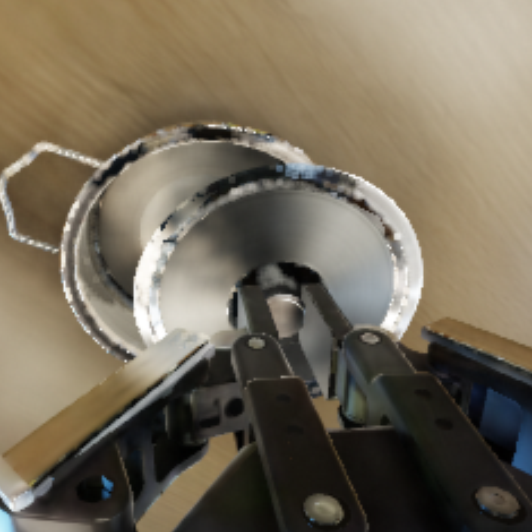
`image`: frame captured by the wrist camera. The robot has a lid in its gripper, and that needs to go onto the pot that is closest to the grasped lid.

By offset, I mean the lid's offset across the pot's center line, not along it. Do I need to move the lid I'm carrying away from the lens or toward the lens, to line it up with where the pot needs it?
I need to move it toward the lens.
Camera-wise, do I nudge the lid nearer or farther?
nearer
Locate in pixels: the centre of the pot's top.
(207, 271)
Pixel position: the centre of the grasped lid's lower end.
(276, 299)
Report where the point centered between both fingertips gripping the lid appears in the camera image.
(278, 311)
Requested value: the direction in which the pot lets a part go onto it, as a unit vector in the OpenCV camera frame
[-0.05, -0.51, 0.86]
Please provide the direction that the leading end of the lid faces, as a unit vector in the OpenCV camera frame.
[-0.03, -0.52, 0.85]
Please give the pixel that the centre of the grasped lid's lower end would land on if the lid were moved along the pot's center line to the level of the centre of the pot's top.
(273, 292)
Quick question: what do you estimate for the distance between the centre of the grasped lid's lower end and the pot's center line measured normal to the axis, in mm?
25.4 mm
